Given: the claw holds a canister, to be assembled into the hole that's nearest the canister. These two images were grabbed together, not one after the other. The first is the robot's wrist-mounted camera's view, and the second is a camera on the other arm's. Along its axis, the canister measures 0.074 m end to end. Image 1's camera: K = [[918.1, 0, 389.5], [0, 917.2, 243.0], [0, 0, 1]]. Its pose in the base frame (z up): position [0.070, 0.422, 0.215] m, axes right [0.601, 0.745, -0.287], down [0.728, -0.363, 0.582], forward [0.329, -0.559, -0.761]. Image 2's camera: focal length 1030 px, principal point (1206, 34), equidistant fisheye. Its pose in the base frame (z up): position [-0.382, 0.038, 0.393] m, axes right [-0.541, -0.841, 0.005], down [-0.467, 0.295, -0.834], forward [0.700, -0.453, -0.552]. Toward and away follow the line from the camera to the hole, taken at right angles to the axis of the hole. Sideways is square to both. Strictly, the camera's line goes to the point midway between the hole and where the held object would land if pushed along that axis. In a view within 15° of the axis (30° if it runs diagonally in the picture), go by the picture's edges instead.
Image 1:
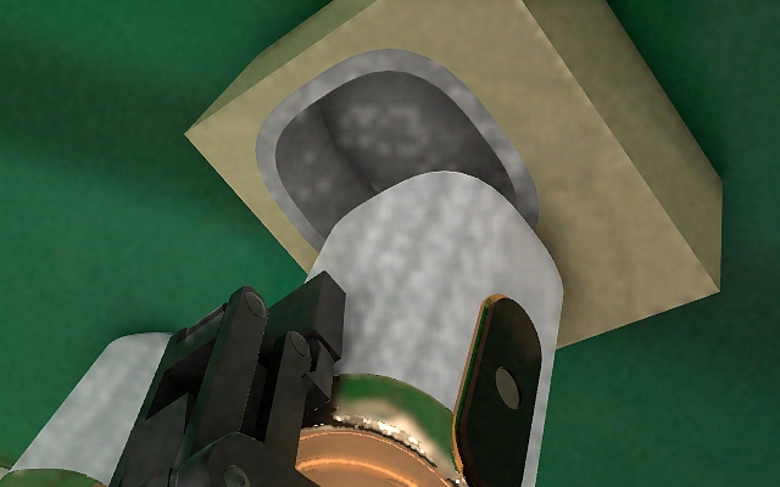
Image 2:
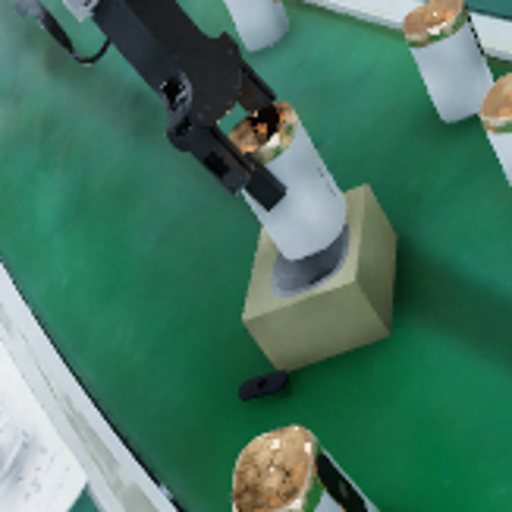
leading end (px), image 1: (444, 268)
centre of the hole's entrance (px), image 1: (392, 184)
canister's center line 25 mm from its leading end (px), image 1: (420, 340)
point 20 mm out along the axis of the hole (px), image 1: (364, 237)
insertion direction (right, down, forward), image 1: [0.29, -0.58, 0.76]
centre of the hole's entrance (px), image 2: (310, 258)
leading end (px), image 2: (316, 229)
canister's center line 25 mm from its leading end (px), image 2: (295, 197)
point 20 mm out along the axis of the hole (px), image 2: (294, 232)
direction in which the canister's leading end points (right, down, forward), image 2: [0.05, 0.83, 0.56]
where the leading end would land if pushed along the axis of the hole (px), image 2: (317, 232)
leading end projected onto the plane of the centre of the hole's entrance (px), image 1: (446, 264)
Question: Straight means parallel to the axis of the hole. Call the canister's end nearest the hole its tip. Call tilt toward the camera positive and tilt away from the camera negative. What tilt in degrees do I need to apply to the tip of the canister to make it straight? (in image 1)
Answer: +2°
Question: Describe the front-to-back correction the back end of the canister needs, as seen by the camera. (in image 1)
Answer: Leaning away from the camera
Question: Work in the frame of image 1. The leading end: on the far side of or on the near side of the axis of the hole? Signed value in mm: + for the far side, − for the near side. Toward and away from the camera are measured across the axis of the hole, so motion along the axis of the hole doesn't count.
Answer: 14
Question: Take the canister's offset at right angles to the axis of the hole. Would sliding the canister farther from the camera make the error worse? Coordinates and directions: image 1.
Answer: Yes
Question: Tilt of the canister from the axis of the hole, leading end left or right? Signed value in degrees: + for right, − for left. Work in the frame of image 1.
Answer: -2
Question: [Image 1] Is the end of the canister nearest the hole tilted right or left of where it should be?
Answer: left
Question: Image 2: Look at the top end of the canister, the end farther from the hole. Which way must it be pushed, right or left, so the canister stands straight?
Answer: Right
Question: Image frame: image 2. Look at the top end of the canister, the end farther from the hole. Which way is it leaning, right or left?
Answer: Left
